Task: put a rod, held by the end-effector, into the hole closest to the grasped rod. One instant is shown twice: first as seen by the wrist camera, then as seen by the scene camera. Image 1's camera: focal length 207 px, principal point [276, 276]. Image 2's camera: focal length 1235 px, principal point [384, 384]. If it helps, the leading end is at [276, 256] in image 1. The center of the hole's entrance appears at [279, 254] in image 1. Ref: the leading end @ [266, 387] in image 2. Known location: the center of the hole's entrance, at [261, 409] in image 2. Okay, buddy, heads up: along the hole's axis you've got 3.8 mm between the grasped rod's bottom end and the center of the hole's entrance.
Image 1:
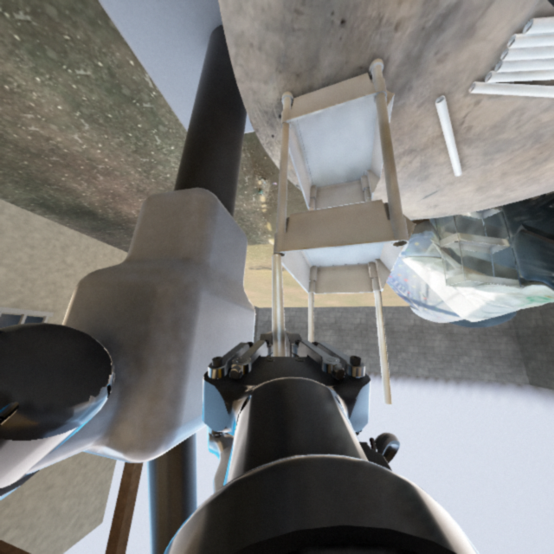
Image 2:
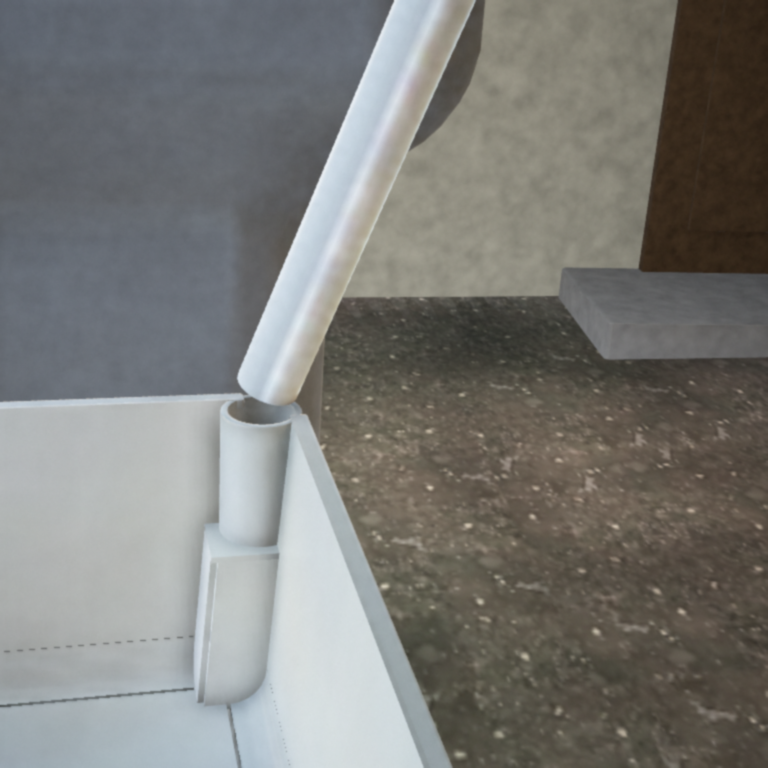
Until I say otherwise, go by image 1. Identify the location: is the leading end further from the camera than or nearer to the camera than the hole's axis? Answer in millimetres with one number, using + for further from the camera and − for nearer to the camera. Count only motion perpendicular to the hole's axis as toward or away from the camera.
0

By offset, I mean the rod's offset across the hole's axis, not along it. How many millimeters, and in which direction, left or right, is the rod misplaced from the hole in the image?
4 mm, left

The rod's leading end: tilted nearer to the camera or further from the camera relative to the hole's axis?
Further

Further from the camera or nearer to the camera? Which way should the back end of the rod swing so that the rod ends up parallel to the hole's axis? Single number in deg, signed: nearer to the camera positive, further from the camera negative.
-20.2

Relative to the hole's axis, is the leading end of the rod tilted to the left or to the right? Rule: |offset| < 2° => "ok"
Left

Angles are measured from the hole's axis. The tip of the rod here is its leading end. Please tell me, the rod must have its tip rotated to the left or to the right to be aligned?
To the right.
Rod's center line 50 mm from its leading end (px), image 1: [277, 285]
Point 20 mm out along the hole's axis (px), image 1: [278, 267]
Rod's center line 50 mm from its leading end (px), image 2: [350, 194]
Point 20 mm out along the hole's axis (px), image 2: [263, 326]
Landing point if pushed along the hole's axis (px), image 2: [266, 402]
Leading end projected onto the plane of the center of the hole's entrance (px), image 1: [276, 254]

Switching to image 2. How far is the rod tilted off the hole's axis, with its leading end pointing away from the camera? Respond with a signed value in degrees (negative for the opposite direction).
7.9
